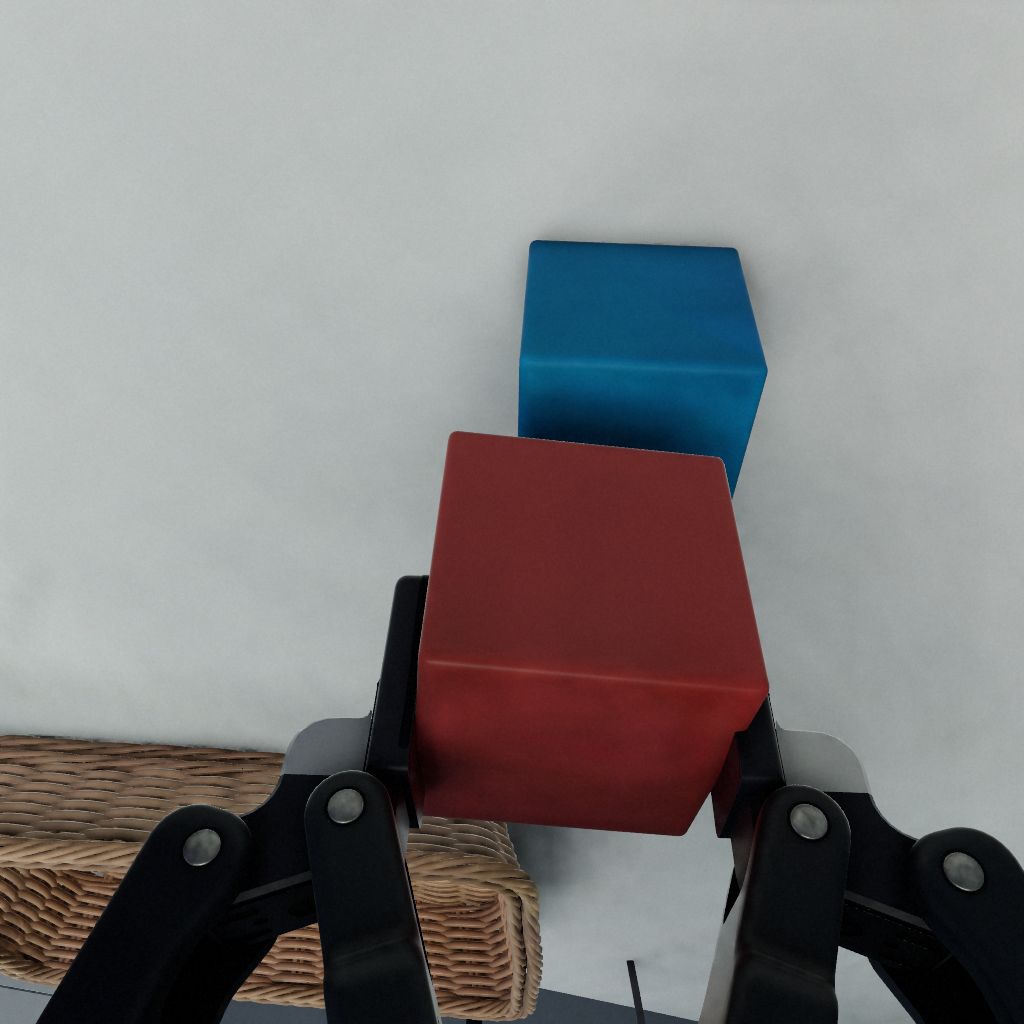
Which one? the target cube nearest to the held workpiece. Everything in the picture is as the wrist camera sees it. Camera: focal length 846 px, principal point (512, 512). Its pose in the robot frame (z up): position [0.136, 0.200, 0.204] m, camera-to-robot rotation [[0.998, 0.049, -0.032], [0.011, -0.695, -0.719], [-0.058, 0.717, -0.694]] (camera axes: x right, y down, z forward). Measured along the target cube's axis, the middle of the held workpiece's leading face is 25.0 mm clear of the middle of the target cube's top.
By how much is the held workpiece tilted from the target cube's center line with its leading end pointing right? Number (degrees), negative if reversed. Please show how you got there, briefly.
Leading end at (567, 533)
30 mm back along its center line: (569, 660)
If it were straight, that would be at (565, 660)
The difference has a component of 3.6 px right
At about 5.76 px/mm, that's 3.6 / 5.76 = 0.6 mm
Its back end leans asin(0.6 / 30) = 1° that way, so its leading end points left
Answer: -1

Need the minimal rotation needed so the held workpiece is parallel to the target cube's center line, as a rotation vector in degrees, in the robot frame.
[0, -1, 0]

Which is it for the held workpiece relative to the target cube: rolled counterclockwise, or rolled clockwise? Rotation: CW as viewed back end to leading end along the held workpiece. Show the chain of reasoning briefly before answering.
Across its leading end, its midline runs from (443, 521) to (690, 545)
Matched to the target cube, that would run from (443, 529) to (692, 538)
So it's rolled about 5° clockwise
Answer: clockwise

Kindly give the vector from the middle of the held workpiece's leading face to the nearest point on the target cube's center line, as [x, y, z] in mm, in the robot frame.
[13.5, -1.3, 0.0]

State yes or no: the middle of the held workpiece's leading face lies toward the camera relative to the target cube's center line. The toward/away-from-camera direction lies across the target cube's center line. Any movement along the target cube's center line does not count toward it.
yes

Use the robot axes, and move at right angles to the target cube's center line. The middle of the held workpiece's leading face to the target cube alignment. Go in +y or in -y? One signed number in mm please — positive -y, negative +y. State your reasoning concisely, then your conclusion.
Move right ≈ 13.3 mm, along [0.99, 0.10, 0.00]
Move away from the camera ≈ 2.6 mm, along [0.10, -0.99, 0.00]
y: 13.3 × 0.1 + 2.6 × -0.99 = -1.2 mm
Answer: 1.2

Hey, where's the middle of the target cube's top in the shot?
(630, 457)

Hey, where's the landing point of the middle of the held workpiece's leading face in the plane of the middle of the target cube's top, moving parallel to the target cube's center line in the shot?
(569, 450)

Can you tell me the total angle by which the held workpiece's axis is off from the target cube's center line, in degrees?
1°
